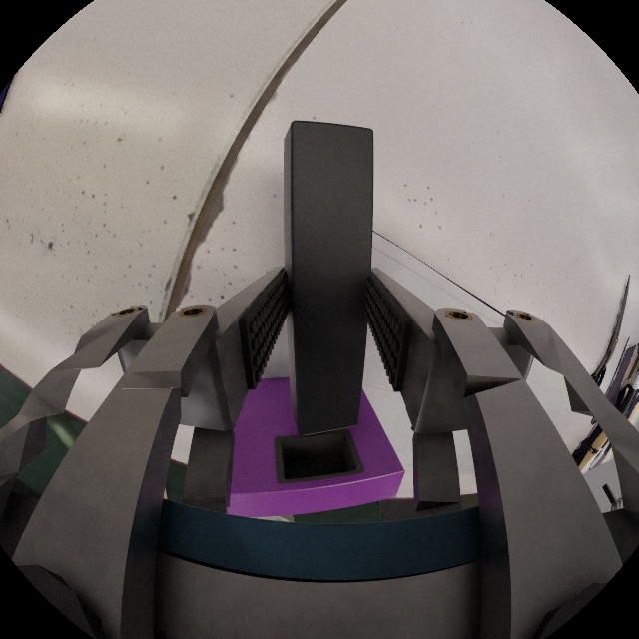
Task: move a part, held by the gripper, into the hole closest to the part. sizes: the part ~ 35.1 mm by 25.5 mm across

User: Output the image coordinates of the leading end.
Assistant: (323, 417)
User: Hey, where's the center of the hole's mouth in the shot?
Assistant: (316, 454)
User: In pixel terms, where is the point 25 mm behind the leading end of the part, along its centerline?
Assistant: (324, 383)
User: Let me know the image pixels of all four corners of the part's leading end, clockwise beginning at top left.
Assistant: (291, 408), (344, 400), (358, 426), (298, 437)
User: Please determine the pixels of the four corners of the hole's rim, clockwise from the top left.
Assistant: (280, 439), (344, 432), (357, 469), (283, 479)
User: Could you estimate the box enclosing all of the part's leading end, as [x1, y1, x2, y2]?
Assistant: [291, 400, 358, 437]
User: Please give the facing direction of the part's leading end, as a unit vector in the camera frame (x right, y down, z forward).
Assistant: [0.00, 0.93, 0.36]
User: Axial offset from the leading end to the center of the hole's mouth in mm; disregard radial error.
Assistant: 12.6 mm
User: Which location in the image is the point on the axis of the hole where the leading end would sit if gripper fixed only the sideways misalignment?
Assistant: (316, 440)
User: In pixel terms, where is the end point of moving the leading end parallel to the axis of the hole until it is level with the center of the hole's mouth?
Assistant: (323, 432)
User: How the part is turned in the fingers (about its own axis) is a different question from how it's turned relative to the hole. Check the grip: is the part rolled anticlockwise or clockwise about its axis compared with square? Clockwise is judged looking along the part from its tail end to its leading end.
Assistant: Anticlockwise
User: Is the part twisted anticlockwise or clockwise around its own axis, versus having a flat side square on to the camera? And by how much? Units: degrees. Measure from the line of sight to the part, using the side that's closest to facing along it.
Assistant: 16° anticlockwise
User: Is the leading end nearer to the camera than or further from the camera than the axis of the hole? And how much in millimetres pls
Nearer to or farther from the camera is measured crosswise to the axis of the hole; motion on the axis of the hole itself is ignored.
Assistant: 18.9 mm further
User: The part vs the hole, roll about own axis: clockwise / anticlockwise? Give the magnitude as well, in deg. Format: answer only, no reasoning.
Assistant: 5° anticlockwise
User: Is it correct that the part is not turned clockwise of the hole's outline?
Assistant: Yes
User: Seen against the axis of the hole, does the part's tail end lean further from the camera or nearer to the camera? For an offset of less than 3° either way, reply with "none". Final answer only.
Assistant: none
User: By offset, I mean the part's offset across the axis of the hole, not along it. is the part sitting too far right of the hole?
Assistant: yes
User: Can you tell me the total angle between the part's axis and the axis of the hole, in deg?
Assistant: 1
